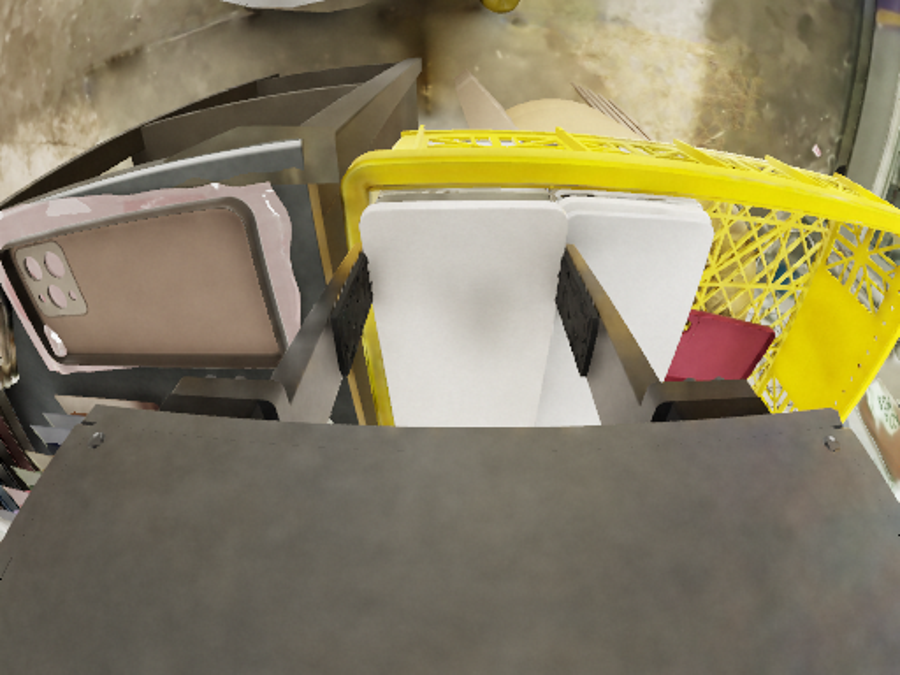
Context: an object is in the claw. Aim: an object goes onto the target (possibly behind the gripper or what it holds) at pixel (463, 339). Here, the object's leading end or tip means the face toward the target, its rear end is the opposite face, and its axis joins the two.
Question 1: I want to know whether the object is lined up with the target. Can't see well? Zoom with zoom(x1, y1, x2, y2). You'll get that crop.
zoom(200, 0, 760, 560)
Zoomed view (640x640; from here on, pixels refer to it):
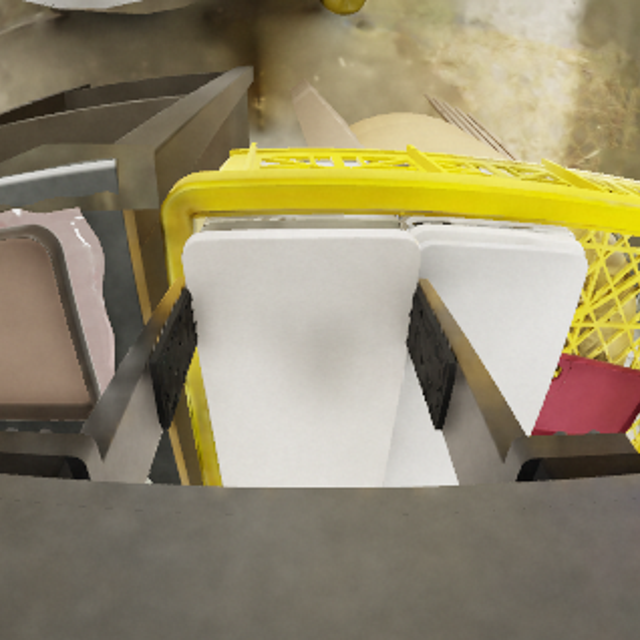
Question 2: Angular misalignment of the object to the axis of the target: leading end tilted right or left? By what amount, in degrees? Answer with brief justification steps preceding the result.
Leading end at (302, 410)
10 mm back along its center line: (302, 429)
If it were straight, that would be at (303, 428)
The difference has a component of 0.8 px left
At about 2.59 px/mm, that's 0.8 / 2.59 = 0.3 mm
Its rear end leans asin(0.3 / 10) = 2° that way, so its leading end points right
Answer: right, 2°
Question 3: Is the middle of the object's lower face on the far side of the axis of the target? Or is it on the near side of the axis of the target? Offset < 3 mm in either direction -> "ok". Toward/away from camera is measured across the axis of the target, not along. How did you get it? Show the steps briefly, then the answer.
Leading end at (302, 410), target at (301, 387)
Gap along the axis ≈ 16.9 mm
Pushed straight on, it lands at (301, 384)
Its miss has a component of 2.9 px to the near side
Scale that way ≈ 1.81 px/mm
Offset = 2.9 / 1.81 = 1.6 mm
Answer: ok
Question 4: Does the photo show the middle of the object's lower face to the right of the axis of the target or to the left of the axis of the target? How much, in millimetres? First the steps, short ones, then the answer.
Leading end at (302, 410), target at (301, 387)
Gap along the axis ≈ 16.9 mm
Pushed straight on, it lands at (301, 384)
Its miss has a component of 0.5 px left
Scale that way ≈ 2.34 px/mm
Offset = 0.5 / 2.34 = 0.2 mm
Answer: left, 0.2 mm
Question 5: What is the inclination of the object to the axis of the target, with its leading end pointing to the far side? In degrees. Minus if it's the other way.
-4
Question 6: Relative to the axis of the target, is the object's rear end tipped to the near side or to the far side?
far side
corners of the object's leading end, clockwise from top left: (180, 231), (420, 229), (373, 515), (232, 515)
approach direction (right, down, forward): [-0.01, -0.63, 0.78]
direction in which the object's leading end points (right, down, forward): [0.02, -0.68, 0.73]
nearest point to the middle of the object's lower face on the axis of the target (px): (302, 413)
